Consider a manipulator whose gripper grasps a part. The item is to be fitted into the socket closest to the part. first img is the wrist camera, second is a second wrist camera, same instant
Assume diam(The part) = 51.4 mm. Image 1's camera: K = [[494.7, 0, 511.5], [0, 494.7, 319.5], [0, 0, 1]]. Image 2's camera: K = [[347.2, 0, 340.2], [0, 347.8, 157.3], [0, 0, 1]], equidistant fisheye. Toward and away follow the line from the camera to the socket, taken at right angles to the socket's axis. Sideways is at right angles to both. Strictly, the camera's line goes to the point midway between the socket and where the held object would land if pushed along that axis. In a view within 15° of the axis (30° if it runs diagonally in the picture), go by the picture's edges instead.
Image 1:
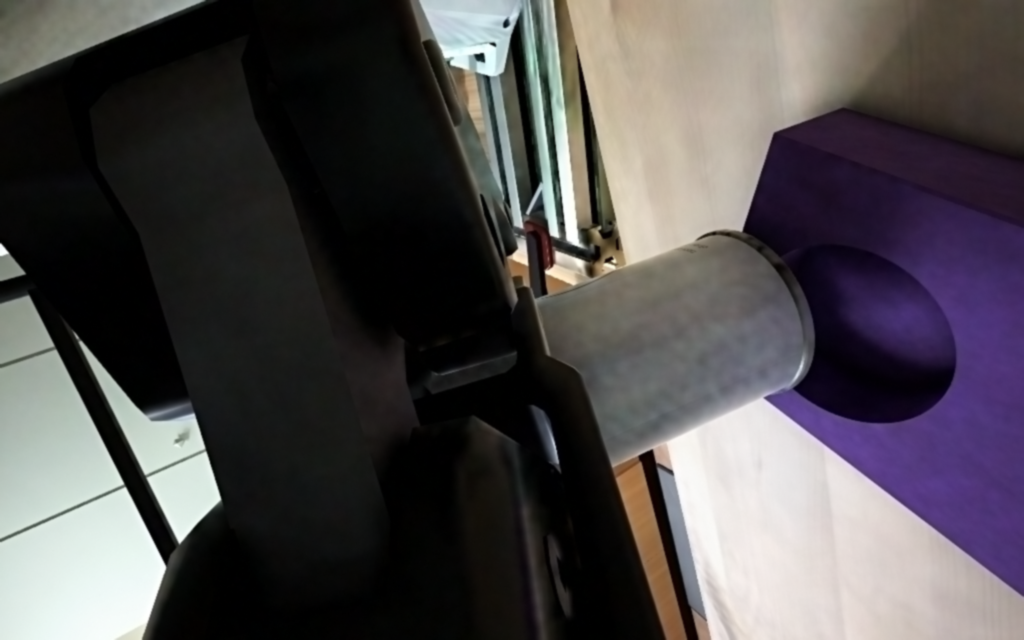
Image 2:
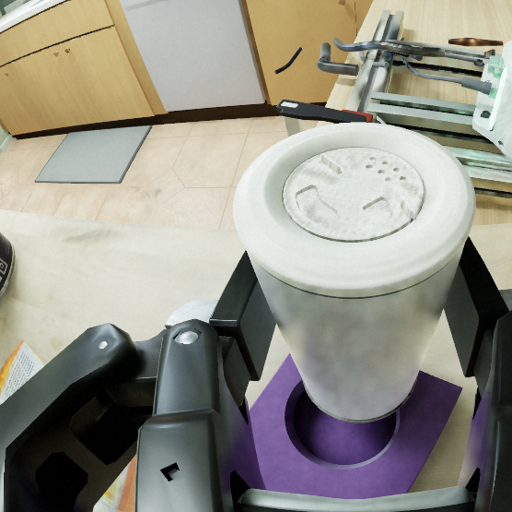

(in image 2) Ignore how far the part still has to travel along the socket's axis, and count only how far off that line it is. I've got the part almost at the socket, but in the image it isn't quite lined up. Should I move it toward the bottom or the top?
bottom
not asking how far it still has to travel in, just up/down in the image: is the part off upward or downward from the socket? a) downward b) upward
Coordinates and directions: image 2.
b
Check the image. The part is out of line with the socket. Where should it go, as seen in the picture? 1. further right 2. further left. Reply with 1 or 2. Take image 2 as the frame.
2
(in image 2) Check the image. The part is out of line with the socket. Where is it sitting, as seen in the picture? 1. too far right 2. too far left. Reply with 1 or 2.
1
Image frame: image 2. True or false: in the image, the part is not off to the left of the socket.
True
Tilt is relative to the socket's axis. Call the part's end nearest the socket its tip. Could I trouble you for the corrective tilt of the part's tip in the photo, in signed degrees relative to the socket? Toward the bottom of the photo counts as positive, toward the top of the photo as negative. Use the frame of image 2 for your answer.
-10°
